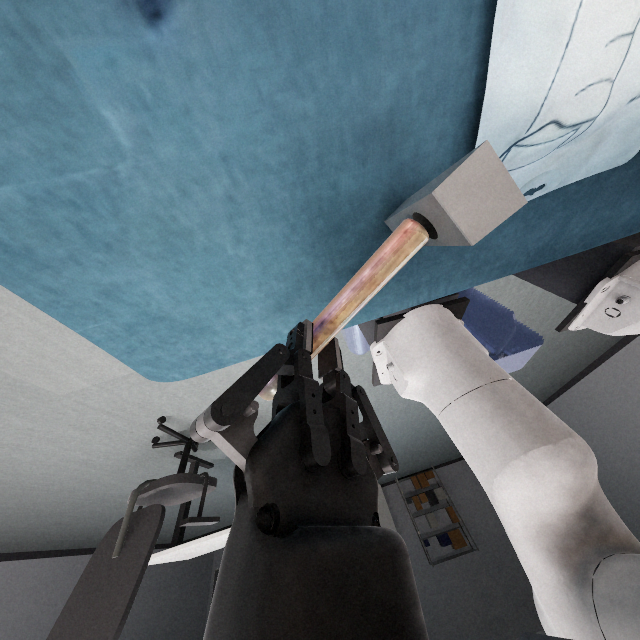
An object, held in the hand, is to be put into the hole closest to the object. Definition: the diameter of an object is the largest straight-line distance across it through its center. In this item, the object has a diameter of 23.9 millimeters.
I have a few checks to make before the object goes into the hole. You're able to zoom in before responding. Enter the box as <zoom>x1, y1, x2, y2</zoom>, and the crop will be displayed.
<zoom>300, 180, 440, 320</zoom>
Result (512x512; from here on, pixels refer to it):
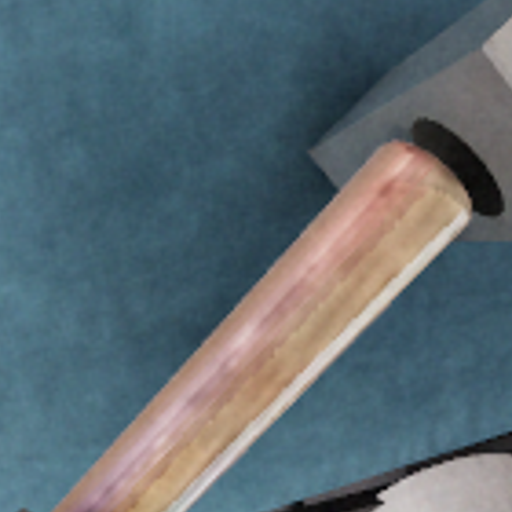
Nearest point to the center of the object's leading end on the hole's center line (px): (436, 187)
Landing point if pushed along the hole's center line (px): (449, 160)
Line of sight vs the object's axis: 71.5°
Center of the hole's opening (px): (456, 169)
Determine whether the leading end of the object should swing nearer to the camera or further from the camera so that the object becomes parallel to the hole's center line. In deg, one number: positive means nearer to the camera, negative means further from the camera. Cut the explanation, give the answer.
+2.7
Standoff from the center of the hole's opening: 0.0047 m
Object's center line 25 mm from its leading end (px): (338, 275)
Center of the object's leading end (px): (430, 178)
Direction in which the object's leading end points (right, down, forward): [0.65, -0.71, -0.28]
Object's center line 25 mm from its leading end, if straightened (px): (330, 268)
